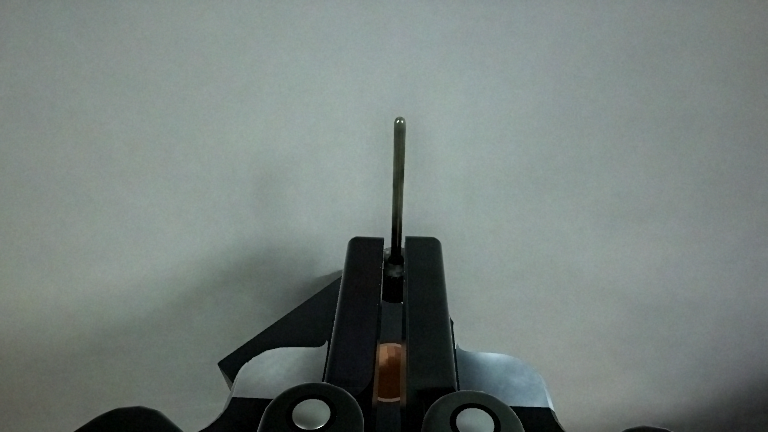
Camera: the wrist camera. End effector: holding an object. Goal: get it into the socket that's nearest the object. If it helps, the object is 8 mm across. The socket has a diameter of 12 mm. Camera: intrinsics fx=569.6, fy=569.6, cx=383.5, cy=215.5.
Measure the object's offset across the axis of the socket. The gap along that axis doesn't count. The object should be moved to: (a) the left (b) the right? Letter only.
a

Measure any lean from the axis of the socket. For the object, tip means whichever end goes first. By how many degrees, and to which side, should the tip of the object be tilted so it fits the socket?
3° to the right

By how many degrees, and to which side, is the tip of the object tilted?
3° to the left

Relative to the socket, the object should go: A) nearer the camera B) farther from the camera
A

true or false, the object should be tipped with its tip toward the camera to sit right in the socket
false
